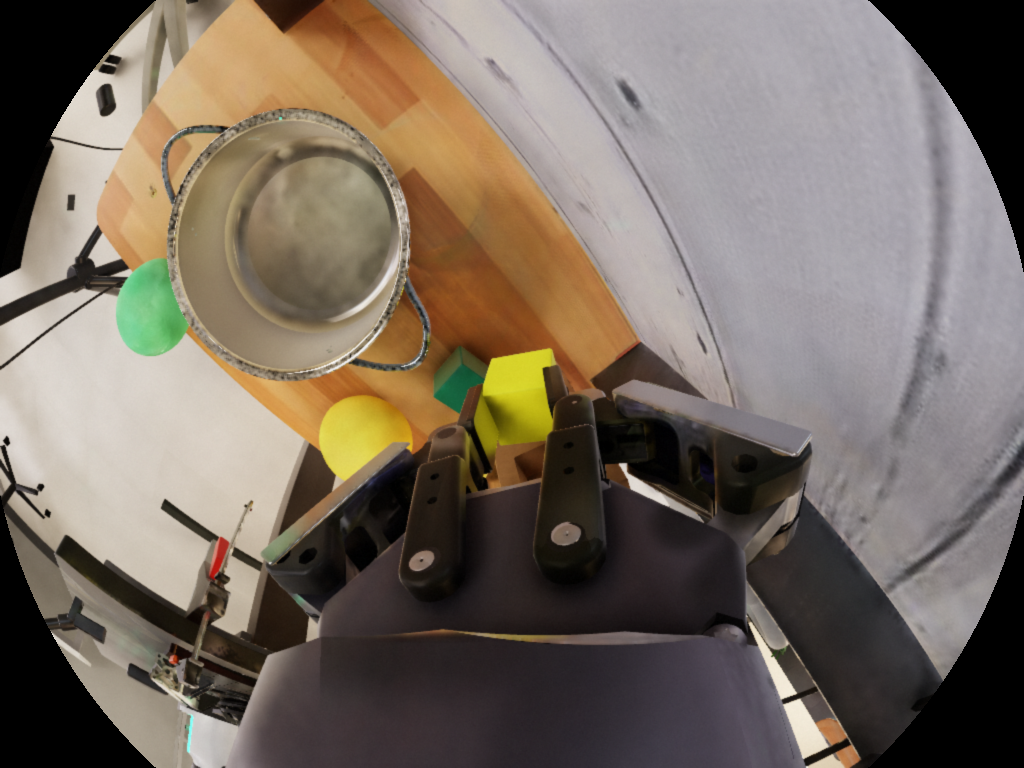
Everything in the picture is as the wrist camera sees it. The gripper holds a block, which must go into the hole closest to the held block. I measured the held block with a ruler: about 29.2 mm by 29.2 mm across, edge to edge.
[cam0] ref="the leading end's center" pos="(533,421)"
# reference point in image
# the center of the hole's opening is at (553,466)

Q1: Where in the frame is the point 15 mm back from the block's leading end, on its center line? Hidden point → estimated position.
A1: (525,396)

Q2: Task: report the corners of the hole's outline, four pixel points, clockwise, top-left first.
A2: (513,457), (575,428), (600,476), (527,508)

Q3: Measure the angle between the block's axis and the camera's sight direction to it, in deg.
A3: 50.3

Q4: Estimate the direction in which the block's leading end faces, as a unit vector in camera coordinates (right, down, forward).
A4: [0.27, 0.79, 0.55]

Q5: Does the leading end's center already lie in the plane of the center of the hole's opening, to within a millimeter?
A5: No

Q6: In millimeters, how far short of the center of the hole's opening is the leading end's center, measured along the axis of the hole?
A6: 19 mm

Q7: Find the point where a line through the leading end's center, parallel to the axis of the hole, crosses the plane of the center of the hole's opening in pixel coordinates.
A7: (546,446)

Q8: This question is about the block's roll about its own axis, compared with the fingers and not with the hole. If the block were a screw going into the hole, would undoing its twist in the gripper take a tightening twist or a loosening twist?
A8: It would take a loosening twist of 10.1 degrees.

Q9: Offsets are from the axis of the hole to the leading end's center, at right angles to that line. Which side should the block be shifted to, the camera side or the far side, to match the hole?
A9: The camera side, 14 mm.

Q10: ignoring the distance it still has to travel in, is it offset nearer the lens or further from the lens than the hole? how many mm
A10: further from the lens, 14 mm

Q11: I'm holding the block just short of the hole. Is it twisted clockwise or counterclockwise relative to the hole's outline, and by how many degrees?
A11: Clockwise, 18.2 degrees.

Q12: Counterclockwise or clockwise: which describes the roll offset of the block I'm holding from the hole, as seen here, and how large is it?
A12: Clockwise, 18.2°.

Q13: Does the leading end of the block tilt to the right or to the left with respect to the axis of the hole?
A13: Left

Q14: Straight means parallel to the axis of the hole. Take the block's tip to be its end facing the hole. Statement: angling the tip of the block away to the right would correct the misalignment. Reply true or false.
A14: true

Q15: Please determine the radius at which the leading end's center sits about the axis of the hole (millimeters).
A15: 14
